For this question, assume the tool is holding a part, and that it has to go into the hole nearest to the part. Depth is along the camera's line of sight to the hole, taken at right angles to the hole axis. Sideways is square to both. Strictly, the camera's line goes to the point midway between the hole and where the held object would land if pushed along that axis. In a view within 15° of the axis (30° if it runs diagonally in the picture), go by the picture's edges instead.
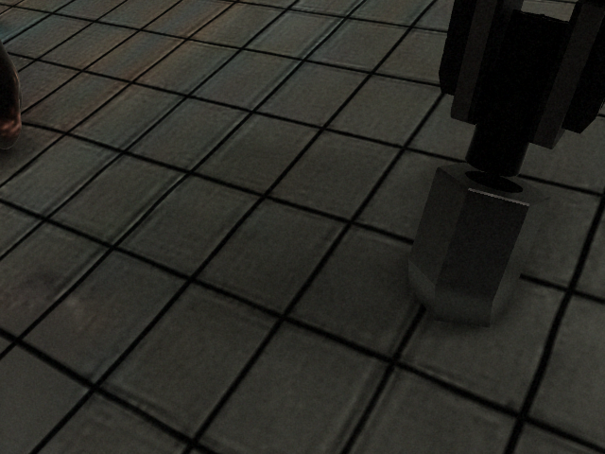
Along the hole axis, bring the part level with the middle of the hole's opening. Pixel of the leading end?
(487,177)

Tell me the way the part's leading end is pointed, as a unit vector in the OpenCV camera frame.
[-0.18, 0.88, 0.45]

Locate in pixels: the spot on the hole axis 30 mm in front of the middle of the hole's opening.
(531,76)

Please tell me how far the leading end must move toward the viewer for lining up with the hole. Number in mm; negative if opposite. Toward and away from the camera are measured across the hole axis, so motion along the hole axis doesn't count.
2.7

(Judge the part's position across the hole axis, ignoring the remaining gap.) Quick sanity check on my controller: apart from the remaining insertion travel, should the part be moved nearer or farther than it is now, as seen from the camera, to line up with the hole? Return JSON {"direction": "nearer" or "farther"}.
{"direction": "nearer"}

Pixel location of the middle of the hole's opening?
(493,181)

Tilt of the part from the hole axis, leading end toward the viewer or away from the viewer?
away

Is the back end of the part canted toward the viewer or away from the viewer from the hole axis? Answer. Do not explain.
toward

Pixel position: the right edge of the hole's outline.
(523,190)

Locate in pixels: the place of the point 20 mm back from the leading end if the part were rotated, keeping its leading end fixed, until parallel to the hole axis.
(515,97)

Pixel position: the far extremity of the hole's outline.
(495,175)

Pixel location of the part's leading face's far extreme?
(494,158)

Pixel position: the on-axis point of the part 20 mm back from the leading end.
(515,98)

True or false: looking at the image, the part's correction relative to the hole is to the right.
True

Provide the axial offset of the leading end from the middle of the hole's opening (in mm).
3.5

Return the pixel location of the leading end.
(491,165)

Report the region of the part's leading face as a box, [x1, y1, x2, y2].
[464, 155, 519, 177]

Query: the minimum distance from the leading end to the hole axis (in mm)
3.3
